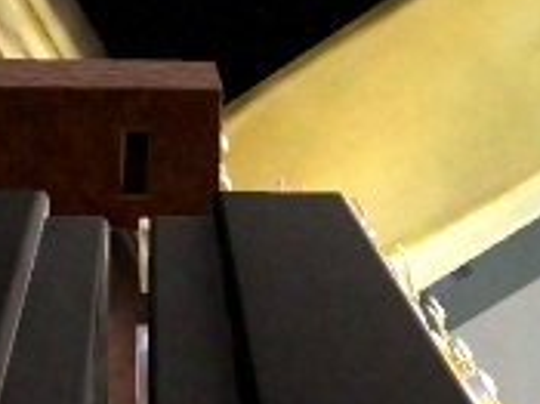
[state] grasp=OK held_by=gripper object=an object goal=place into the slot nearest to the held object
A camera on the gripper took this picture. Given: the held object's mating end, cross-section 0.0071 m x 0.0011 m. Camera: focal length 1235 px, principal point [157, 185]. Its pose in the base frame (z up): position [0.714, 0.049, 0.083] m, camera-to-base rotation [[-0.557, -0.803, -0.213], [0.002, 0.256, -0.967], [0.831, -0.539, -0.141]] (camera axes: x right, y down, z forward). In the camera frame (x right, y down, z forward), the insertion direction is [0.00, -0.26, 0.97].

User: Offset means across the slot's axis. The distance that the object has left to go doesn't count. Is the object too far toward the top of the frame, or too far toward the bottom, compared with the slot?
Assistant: Too far toward the top
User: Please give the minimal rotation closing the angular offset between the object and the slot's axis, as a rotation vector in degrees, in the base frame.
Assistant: [-1, 0, 0]
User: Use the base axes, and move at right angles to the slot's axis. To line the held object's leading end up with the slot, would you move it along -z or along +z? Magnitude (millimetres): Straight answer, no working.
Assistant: -z, 2.6 mm
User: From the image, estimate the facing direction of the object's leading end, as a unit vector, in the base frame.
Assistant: [0.01, -1.00, -0.02]
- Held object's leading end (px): [144, 246]
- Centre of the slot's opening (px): [134, 163]
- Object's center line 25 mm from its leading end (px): [146, 321]
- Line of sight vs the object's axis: 17 degrees
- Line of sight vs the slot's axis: 14 degrees
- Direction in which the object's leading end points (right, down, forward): [-0.02, -0.25, 0.97]
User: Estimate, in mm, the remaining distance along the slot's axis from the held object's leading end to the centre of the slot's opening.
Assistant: Unclear when looking along the axis: probably 42 to 63 mm. A side view would settle it.
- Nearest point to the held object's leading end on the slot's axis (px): [127, 260]
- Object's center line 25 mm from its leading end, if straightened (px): [142, 323]
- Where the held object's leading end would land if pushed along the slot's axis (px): [146, 152]
